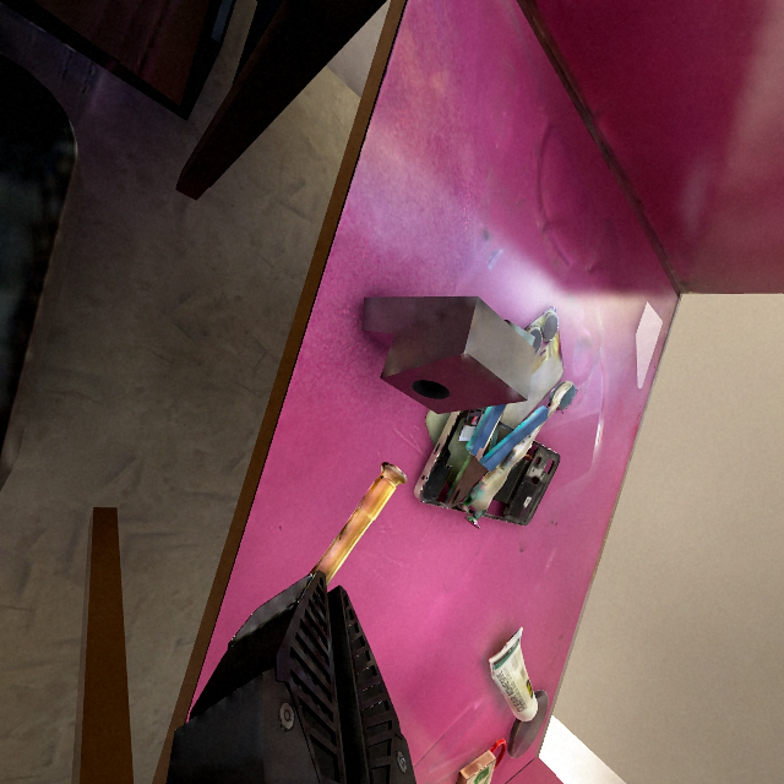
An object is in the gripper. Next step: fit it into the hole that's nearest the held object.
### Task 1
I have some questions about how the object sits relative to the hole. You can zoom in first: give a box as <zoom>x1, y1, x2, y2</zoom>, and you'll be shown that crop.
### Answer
<zoom>200, 340, 530, 670</zoom>
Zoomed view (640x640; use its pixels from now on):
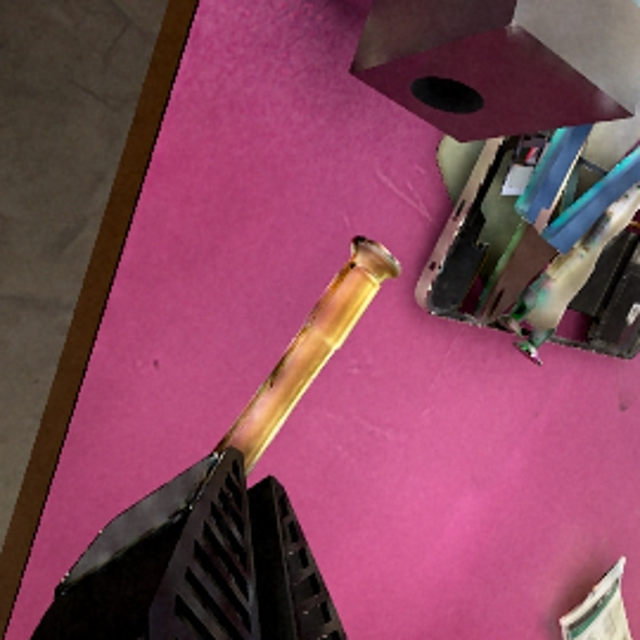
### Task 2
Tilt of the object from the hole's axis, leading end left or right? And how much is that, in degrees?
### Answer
Right, 18°
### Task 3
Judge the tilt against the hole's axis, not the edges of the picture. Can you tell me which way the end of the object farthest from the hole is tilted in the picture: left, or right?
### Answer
Left
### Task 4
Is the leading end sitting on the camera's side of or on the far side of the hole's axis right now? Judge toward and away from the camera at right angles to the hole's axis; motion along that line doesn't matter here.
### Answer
Far side
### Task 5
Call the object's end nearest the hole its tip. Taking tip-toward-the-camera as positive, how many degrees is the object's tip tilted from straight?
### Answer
-6 degrees
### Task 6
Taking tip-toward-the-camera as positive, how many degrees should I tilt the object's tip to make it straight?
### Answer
6 degrees
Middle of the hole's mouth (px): [446, 95]
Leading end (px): [379, 250]
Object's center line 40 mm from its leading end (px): [269, 408]
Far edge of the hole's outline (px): [441, 110]
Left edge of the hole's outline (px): [409, 85]
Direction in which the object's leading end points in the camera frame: [0.56, -0.70, 0.43]
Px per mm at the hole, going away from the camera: 1.8
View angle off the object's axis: 74°
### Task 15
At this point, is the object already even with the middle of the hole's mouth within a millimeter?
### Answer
No
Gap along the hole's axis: 36 mm
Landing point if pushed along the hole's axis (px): [420, 108]
